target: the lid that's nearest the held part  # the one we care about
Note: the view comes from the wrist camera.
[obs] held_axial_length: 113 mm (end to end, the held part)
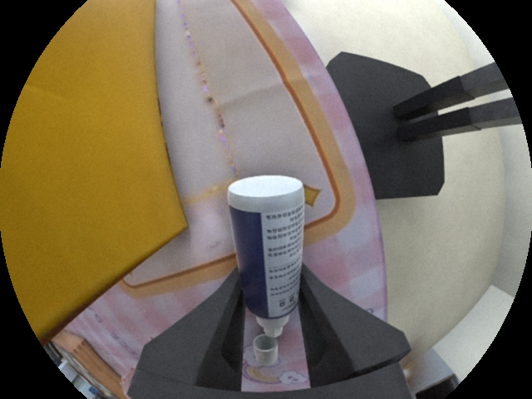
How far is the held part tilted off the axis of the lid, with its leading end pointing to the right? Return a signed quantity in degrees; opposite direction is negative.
+1
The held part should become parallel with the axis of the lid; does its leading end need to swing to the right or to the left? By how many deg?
Left, 1 degree
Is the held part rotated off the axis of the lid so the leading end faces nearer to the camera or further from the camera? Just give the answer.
Further
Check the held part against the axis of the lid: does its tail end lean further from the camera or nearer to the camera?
Nearer
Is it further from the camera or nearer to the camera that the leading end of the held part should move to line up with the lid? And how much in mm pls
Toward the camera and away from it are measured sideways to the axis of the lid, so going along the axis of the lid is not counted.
Nearer, 9 mm
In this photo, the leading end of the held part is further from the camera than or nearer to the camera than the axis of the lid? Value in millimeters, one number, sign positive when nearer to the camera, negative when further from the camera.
-9
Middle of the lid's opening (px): [265, 342]
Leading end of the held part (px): [273, 330]
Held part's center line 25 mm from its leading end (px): [272, 313]
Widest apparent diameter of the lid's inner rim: 21 px
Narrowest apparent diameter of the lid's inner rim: 15 px
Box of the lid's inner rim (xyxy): [254, 335, 275, 350]
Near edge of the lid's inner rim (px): [265, 350]
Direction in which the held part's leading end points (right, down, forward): [0.05, 0.93, 0.36]
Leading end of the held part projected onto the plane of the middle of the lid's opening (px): [273, 333]
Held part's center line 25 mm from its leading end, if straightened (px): [272, 307]
